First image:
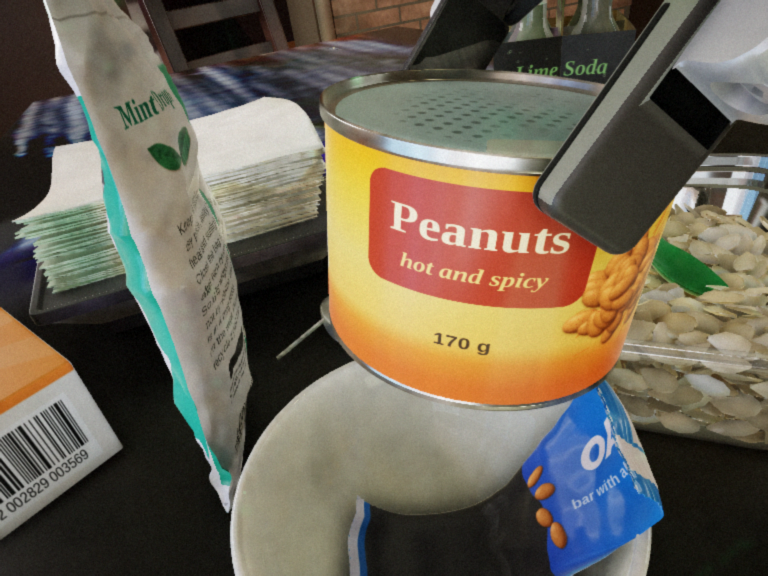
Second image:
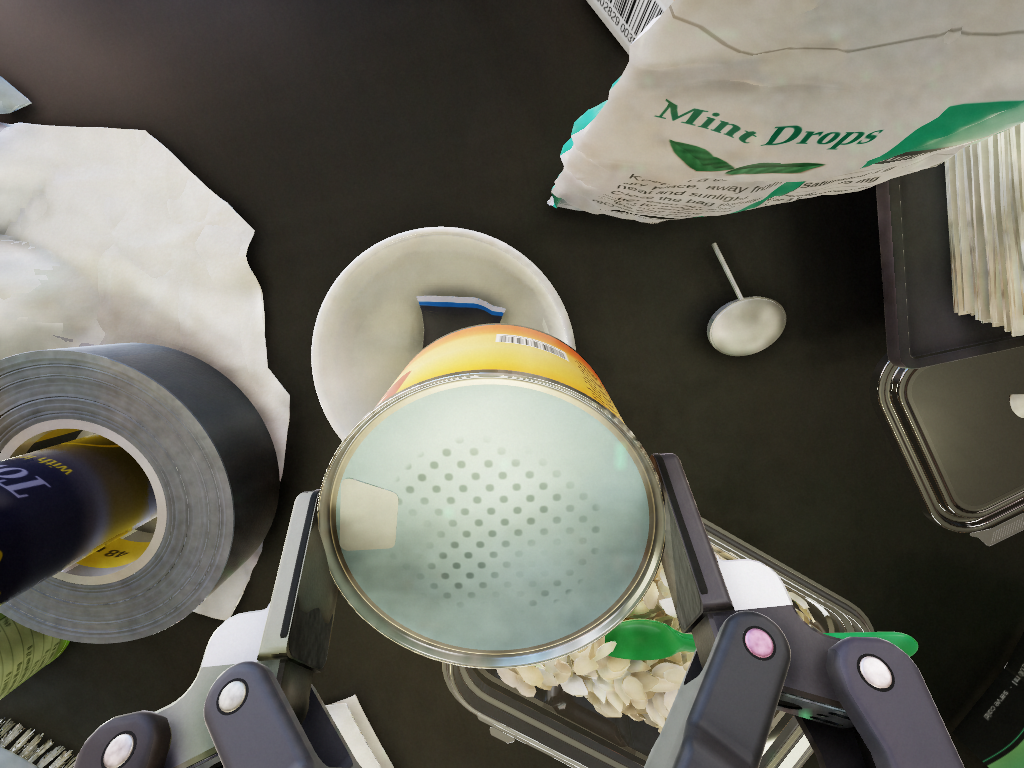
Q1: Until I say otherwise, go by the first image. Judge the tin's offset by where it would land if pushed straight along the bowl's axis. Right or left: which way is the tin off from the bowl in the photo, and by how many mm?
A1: Right, 16.4 mm
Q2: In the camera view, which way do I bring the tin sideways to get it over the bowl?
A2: To the left
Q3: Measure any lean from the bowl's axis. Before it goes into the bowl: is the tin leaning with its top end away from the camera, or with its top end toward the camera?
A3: away
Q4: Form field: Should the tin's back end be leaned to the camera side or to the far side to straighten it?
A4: The back end should be leaned 2° to the camera side.
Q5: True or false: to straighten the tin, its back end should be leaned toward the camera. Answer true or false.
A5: true
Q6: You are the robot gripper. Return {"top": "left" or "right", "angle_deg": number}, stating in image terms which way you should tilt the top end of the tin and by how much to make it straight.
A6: {"top": "left", "angle_deg": 10}
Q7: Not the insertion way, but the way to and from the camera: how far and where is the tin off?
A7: 29.6 mm too far from the camera
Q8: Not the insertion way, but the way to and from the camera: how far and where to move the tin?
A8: 29.6 mm closer to the camera
